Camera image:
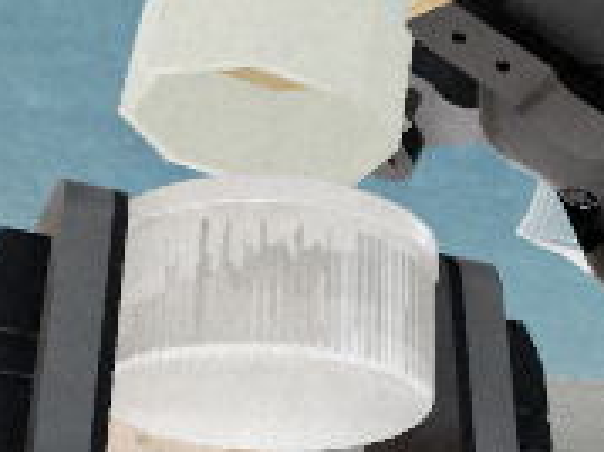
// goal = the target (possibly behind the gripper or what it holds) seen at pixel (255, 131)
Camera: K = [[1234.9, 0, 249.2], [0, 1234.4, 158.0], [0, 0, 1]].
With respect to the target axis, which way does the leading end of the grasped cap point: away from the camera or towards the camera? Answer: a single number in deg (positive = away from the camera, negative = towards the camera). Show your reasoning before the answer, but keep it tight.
Leading end at (268, 249)
10 mm back along its center line: (264, 336)
If it were straight, that would be at (252, 336)
The difference has a component of 1.5 px towards the camera
At about 2.76 px/mm, that's 1.5 / 2.76 = 0.5 mm
Its back end leans asin(0.5 / 10) = 3° that way, so its leading end points away from the camera
=> 3
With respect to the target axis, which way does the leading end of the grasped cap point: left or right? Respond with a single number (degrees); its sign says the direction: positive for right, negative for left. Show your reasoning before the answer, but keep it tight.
Leading end at (268, 249)
10 mm back along its center line: (264, 336)
If it were straight, that would be at (252, 336)
The difference has a component of 11.6 px right
At about 9.39 px/mm, that's 11.6 / 9.39 = 1.2 mm
Its back end leans asin(1.2 / 10) = 7° that way, so its leading end points left
=> -7
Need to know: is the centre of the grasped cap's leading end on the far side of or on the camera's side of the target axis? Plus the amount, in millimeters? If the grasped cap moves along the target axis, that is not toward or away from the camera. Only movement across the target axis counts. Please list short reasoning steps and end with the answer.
Leading end at (268, 249), target at (255, 131)
Gap along the axis ≈ 11.8 mm
Pushed straight on, it lands at (285, 154)
Its miss has a component of 17.4 px away from the camera
Scale that way ≈ 3.86 px/mm
Offset = 17.4 / 3.86 = 4.5 mm
=> 4.5 mm to the far side
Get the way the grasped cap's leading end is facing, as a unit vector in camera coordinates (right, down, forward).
[0.05, -0.88, 0.47]
